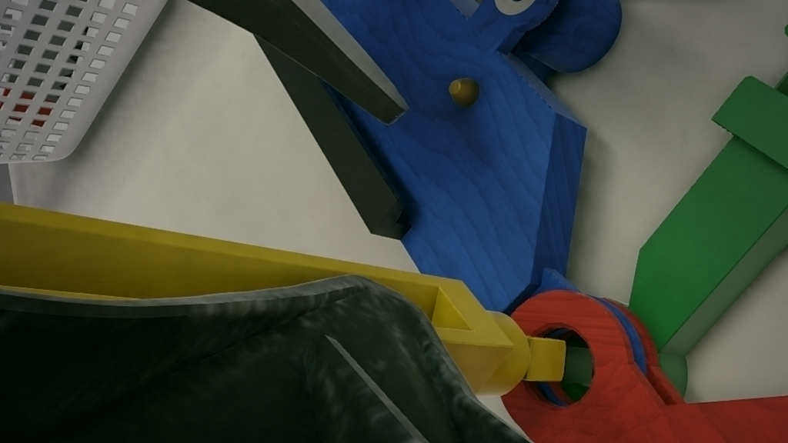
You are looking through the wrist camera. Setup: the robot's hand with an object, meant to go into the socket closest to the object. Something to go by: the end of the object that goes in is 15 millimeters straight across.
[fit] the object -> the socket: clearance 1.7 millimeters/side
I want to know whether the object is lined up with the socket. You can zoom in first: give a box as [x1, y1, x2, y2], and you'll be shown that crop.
[440, 213, 670, 443]
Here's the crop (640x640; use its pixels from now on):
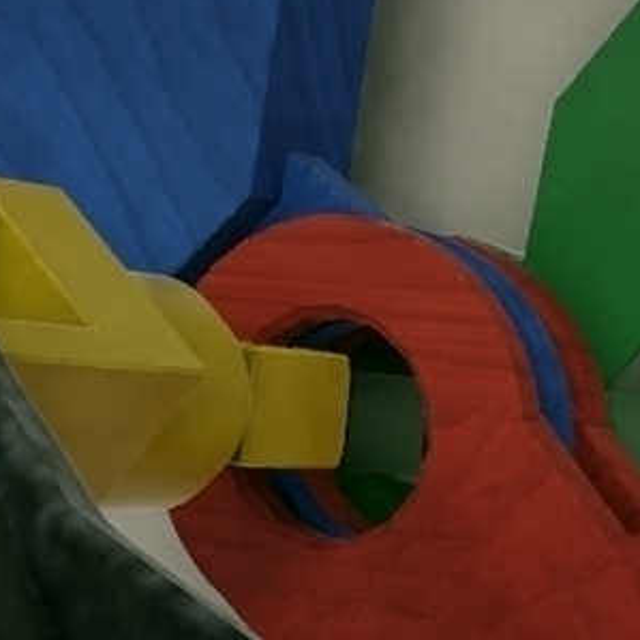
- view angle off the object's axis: 33°
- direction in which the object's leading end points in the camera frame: [0.70, 0.16, 0.70]

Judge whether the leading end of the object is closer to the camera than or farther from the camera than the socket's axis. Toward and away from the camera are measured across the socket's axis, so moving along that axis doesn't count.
farther

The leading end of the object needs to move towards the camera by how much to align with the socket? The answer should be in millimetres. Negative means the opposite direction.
1.8
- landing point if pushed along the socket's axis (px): (304,402)

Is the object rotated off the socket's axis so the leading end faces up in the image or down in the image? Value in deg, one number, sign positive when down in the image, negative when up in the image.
-1
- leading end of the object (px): (284,400)
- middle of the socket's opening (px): (322,426)
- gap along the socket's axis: 3.1 mm
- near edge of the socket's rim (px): (426,434)

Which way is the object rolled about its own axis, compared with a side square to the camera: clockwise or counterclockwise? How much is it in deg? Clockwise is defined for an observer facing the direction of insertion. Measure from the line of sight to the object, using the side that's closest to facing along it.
5° clockwise
